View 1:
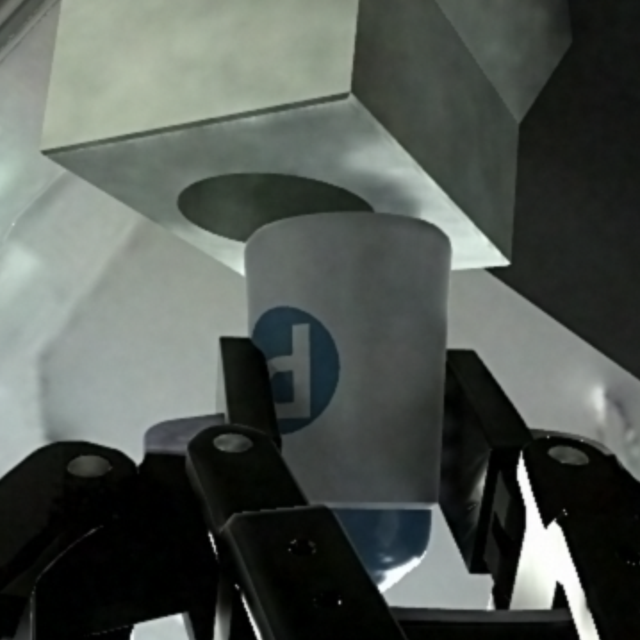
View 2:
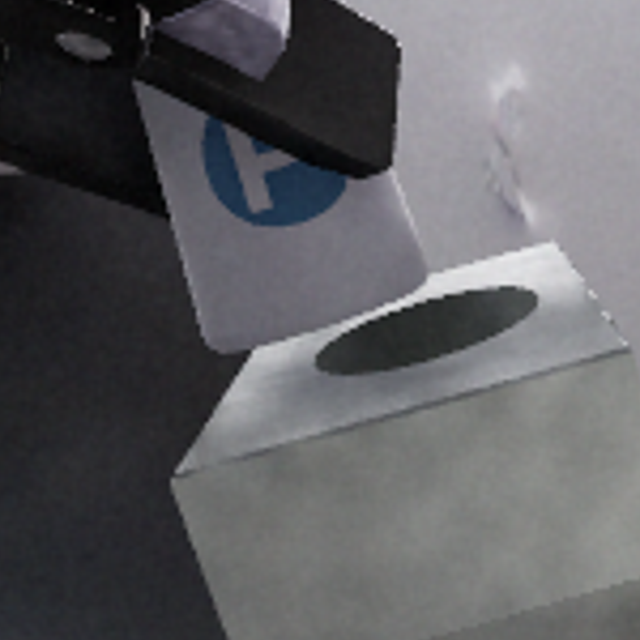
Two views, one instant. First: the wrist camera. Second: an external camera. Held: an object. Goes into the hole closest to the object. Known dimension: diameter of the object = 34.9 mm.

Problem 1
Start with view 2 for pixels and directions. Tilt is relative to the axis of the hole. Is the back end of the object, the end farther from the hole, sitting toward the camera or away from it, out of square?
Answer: Away from it
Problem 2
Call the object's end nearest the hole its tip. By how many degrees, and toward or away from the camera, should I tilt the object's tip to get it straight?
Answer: 7 degrees, away from the camera.
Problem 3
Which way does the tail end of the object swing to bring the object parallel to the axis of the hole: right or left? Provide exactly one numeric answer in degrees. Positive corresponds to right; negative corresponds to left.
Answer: 1
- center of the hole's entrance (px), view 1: (276, 214)
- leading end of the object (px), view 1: (346, 235)
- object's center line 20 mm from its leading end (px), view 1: (346, 352)
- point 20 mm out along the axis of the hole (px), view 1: (265, 322)
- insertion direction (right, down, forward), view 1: [0.11, -0.98, 0.18]
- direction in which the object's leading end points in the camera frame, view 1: [0.01, -1.00, 0.09]
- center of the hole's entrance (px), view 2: (427, 326)
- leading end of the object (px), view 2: (325, 318)
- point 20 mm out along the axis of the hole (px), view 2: (390, 201)
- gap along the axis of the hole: 6 mm
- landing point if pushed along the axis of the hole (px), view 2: (336, 352)
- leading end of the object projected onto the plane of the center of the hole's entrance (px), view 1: (349, 205)
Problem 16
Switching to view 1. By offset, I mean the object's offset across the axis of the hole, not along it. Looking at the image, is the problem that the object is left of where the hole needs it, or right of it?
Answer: It's right of it.
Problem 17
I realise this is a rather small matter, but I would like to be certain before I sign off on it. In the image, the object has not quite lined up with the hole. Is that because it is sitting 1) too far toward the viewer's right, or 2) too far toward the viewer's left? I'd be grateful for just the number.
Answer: 1
